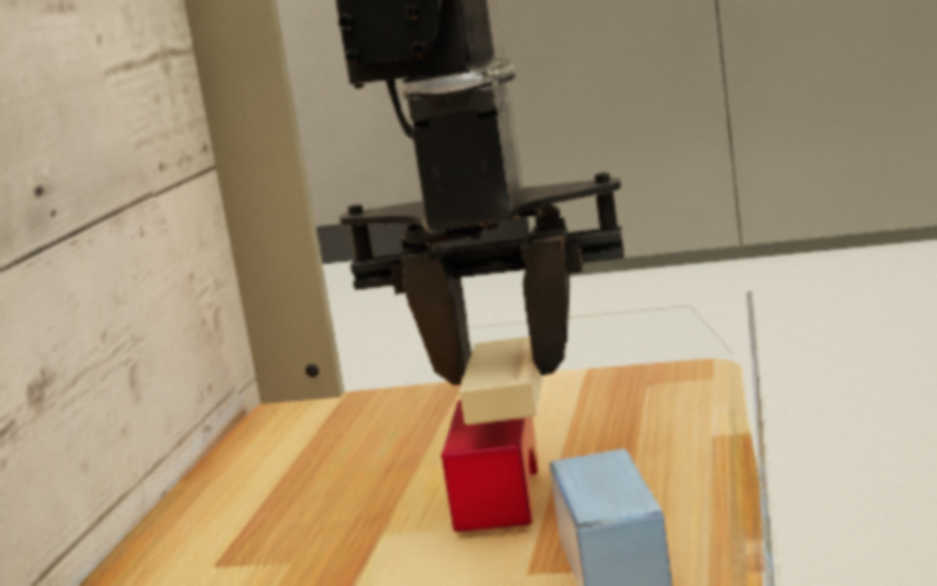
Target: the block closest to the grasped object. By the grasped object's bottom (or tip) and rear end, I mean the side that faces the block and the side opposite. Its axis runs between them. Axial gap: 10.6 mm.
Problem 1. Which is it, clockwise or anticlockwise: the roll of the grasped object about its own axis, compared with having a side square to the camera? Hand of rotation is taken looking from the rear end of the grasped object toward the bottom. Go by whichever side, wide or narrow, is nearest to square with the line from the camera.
Clockwise
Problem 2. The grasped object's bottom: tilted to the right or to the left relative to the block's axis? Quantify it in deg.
Right, 1°
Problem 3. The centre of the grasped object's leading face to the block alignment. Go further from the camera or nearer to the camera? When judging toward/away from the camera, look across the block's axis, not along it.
Further
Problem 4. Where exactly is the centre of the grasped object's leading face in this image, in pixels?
x=506, y=394
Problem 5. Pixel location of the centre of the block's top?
x=486, y=420
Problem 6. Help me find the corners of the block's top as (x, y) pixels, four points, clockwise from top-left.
x=456, y=398, x=529, y=390, x=521, y=445, x=439, y=453
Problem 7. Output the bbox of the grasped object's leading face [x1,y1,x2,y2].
[464, 366, 544, 426]
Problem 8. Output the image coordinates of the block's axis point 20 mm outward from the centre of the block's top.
x=479, y=369
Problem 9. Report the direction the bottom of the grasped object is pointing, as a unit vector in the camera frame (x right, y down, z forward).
[0.16, 0.96, 0.23]
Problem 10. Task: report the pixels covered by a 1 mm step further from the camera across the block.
0.9
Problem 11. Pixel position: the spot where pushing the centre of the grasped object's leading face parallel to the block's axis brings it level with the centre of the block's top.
x=510, y=421
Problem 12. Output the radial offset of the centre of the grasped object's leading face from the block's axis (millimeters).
10.2 mm
